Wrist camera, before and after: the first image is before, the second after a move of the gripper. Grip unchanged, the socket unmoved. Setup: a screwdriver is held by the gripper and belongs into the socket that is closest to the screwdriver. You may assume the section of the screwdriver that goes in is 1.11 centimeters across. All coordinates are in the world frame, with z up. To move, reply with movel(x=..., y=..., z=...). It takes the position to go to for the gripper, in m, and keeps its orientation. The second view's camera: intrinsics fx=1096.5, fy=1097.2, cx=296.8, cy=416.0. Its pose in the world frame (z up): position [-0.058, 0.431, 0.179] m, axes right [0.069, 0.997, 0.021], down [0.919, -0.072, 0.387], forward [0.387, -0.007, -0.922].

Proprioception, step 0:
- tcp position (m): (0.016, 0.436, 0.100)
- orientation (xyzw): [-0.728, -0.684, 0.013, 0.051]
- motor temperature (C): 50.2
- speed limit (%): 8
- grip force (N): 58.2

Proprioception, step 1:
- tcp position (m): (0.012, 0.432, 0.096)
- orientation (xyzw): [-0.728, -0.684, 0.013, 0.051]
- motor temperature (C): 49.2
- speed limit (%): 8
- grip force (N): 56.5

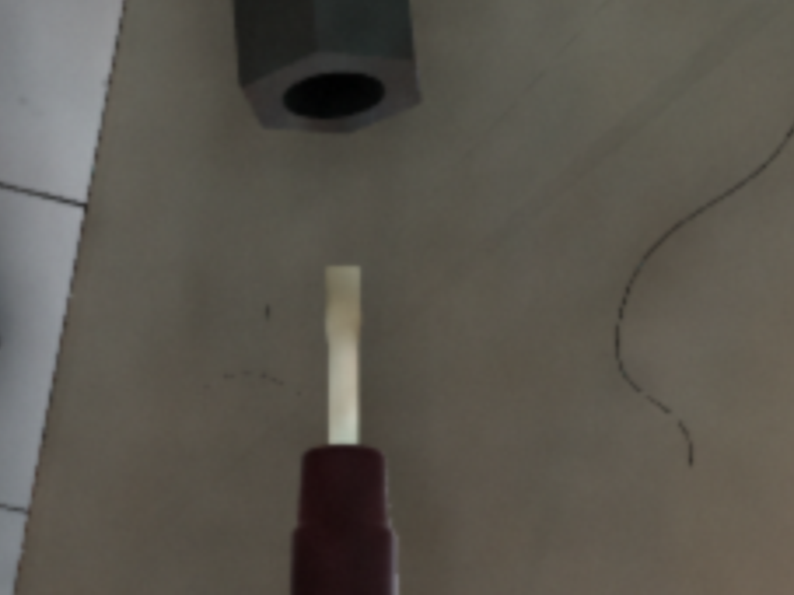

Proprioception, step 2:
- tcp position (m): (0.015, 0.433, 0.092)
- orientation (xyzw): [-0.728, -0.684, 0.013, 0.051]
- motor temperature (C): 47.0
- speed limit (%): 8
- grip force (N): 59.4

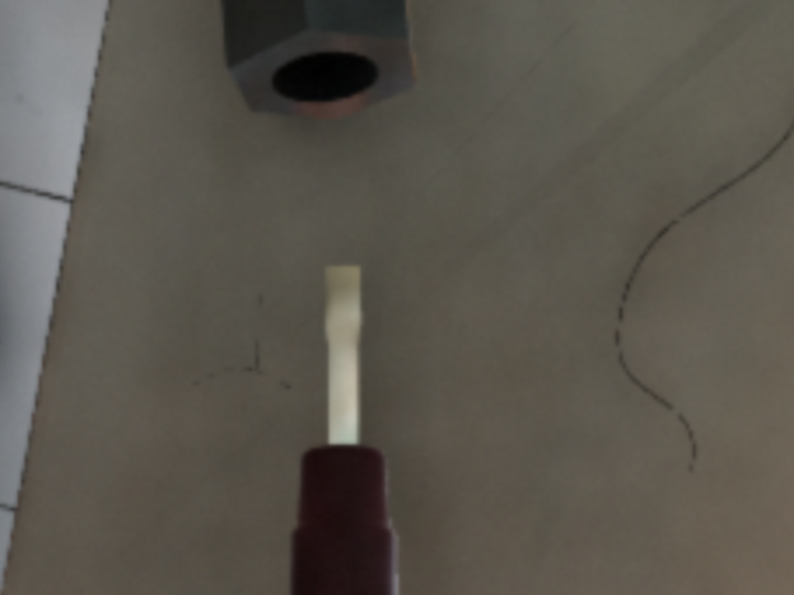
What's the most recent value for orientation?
[-0.728, -0.684, 0.013, 0.051]
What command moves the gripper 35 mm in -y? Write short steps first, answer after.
Now at (0.015, 0.433, 0.092)
Move by (0.000, -0.035, 0.000)
x: 0.015 + 0.000 = 0.015
y: 0.433 - 0.035 = 0.398
z: 0.092 + 0.000 = 0.092
So: movel(x=0.015, y=0.398, z=0.092)
